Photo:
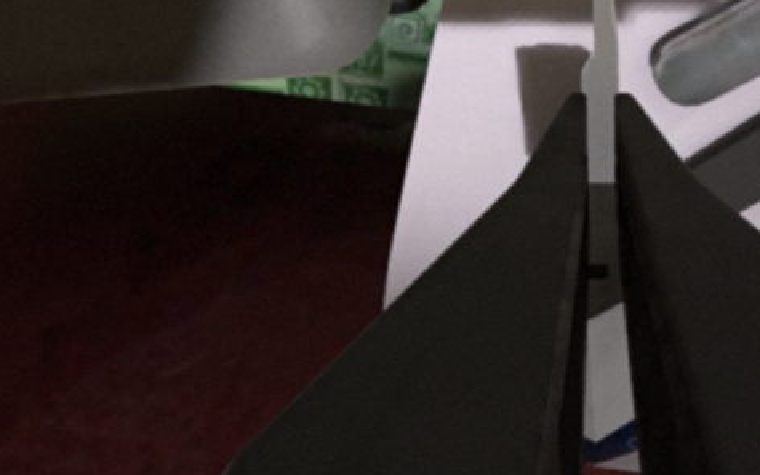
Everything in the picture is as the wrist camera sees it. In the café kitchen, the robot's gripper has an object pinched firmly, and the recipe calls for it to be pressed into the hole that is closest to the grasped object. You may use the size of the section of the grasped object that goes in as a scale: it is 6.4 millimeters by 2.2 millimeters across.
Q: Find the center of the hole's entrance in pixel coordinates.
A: [588, 272]

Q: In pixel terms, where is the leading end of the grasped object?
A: [601, 181]

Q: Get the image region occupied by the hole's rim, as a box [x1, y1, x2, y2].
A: [568, 264, 608, 279]

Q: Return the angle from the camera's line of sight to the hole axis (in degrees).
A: 39

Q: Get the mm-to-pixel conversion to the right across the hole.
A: 5.2

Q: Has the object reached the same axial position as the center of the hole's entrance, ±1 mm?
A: No

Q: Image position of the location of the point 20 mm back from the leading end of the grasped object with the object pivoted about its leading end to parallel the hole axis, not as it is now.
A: [597, 88]

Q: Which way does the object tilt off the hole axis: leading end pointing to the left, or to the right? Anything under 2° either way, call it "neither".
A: neither

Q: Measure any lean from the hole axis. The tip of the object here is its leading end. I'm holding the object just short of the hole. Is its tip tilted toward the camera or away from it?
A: Toward the camera.

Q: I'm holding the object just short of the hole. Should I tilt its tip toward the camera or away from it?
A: Away from the camera.

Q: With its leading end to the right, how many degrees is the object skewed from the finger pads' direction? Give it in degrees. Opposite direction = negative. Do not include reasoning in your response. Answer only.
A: +1

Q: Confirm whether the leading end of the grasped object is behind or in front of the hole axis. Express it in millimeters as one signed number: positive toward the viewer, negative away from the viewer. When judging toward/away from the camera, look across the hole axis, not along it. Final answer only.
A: -0.1
